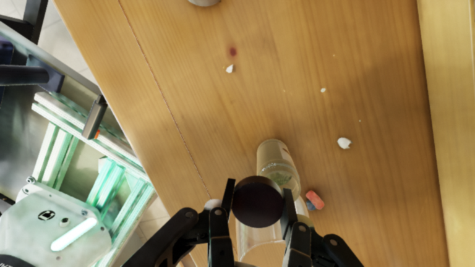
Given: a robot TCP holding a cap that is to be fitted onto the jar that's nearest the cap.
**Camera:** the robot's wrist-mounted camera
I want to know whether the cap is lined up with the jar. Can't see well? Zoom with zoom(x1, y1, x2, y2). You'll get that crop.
zoom(180, 100, 320, 240)
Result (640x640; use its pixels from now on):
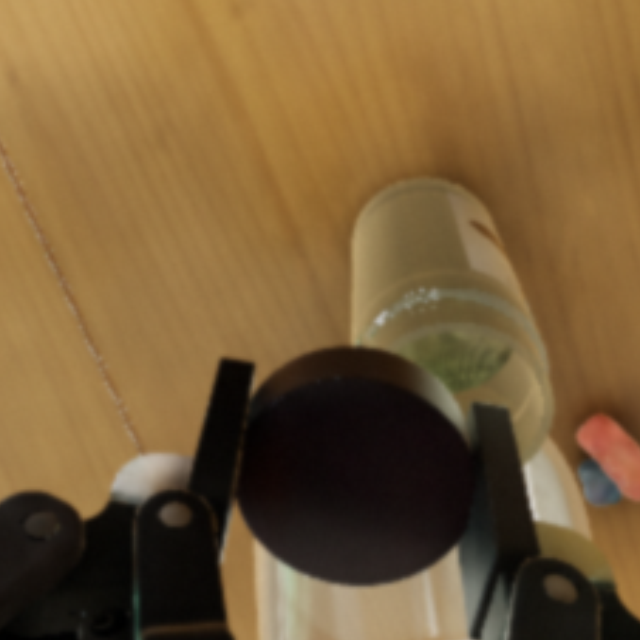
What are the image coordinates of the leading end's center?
(353, 447)
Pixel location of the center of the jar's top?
(454, 408)
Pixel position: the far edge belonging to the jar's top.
(460, 489)
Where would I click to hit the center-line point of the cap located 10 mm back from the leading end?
(353, 480)
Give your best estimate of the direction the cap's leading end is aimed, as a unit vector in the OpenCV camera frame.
[0.10, -0.27, 0.96]
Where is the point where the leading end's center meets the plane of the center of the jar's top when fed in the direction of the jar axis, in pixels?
(353, 417)
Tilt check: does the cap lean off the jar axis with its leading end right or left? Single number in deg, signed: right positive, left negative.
-0.3
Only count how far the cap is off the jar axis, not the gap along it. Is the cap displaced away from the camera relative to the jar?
Yes
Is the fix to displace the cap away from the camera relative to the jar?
No
